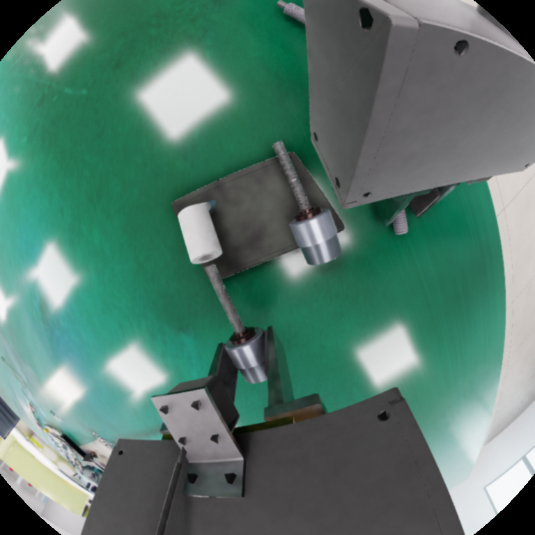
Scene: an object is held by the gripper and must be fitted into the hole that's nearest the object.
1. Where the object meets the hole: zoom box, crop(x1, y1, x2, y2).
crop(140, 220, 240, 320)
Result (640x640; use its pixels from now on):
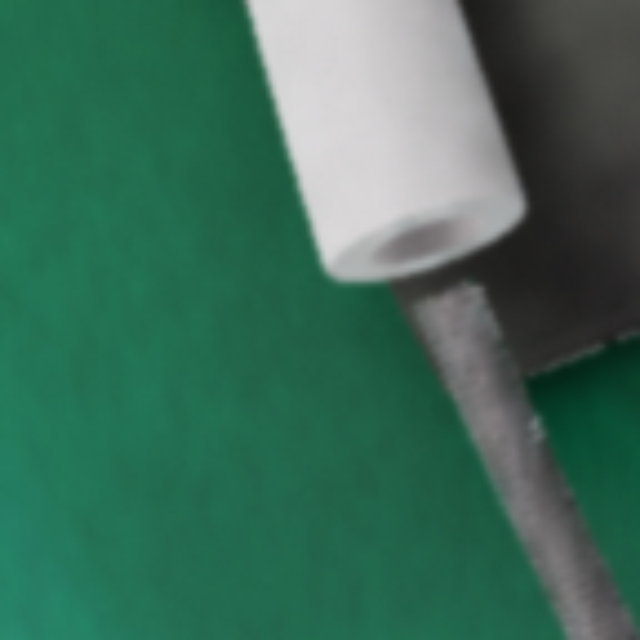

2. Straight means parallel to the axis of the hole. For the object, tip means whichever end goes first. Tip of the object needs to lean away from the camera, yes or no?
Yes

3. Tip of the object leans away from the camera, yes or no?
No

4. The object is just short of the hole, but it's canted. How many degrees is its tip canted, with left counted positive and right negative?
+5°

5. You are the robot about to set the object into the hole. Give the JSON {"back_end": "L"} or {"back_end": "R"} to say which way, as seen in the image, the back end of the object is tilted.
{"back_end": "R"}

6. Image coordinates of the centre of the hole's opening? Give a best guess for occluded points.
[427, 240]

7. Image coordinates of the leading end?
[444, 292]

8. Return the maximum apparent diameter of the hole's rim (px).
121

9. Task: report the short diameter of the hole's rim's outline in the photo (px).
33

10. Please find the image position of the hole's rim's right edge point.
[484, 221]

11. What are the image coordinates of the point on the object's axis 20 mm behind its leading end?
[518, 457]

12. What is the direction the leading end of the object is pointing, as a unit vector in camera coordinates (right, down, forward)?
[-0.39, -0.91, -0.12]

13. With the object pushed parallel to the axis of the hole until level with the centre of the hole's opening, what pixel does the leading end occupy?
[427, 240]
